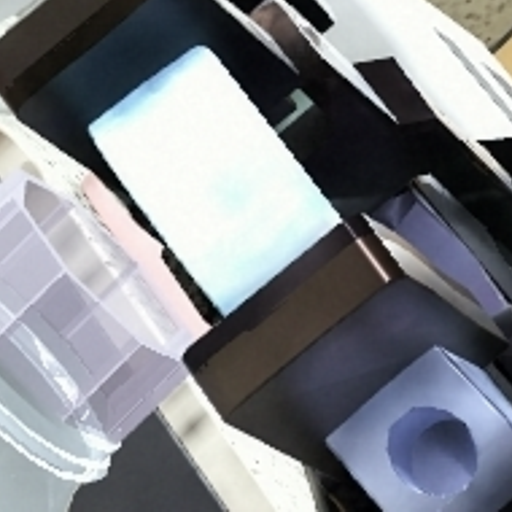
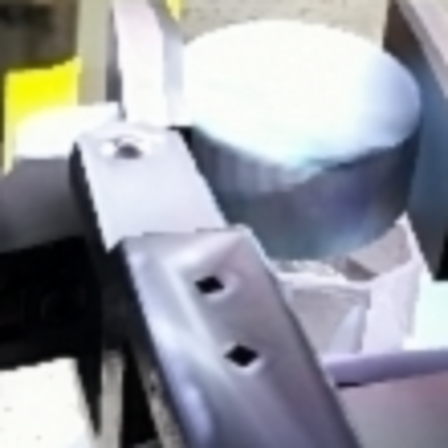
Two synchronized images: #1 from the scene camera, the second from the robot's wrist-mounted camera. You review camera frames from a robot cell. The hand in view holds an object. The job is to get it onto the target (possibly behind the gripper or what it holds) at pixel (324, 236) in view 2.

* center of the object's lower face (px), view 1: [187, 259]
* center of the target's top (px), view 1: [104, 267]
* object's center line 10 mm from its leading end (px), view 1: [267, 197]
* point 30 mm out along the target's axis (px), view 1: [319, 59]
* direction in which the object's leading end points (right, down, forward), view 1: [-0.79, 0.61, -0.02]
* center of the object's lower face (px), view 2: [281, 179]
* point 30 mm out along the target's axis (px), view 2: [354, 15]
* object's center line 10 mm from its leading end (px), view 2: [290, 114]
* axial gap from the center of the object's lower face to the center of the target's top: 7.4 mm
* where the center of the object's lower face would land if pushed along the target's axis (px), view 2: [274, 231]
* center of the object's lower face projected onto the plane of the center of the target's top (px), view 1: [134, 310]
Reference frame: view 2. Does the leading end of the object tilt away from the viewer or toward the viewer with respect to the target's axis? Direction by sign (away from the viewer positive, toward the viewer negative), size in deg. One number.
12
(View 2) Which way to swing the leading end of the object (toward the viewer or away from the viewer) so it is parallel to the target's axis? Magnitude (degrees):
12° toward
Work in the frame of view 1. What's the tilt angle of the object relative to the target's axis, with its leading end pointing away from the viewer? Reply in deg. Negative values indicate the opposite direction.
-10
